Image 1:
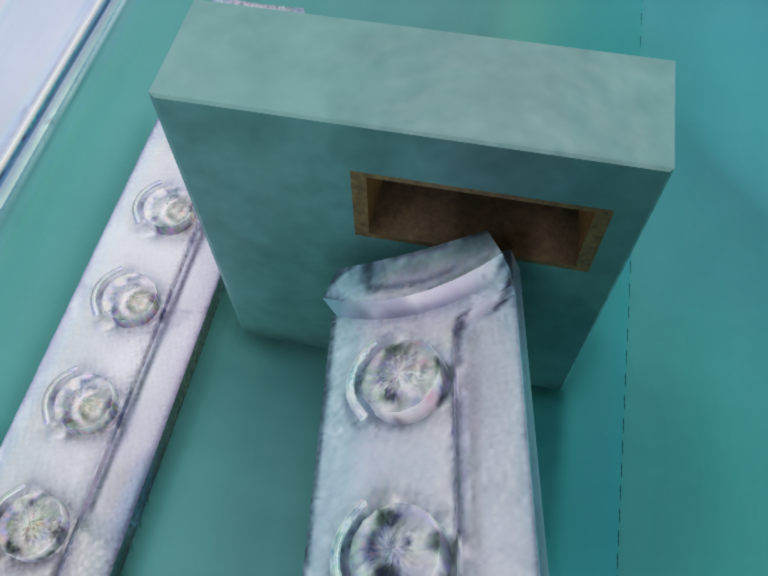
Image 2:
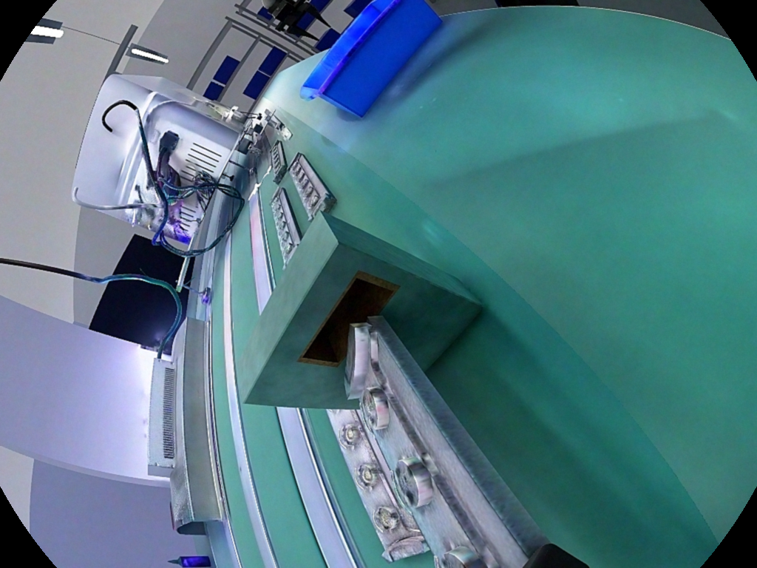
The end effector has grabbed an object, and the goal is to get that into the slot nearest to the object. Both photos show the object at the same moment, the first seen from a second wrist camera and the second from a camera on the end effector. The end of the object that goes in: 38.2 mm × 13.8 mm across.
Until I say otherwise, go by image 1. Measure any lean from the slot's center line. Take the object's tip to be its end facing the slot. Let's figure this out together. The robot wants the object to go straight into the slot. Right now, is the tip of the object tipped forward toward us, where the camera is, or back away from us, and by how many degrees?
Back away from us, 10 degrees.
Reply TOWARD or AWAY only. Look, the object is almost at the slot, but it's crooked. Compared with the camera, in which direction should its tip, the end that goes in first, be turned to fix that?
TOWARD
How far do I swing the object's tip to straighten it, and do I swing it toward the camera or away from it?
10°, toward the camera
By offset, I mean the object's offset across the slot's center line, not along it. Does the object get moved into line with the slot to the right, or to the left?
right
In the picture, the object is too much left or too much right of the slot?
Too much left
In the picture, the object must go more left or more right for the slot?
More right
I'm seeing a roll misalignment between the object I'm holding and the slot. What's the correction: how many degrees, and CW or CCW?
24° CW
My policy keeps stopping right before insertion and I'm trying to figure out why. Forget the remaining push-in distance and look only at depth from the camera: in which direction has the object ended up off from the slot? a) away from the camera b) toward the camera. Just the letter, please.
a
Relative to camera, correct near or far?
Near
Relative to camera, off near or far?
Far
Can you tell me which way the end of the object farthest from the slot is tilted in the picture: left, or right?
Right
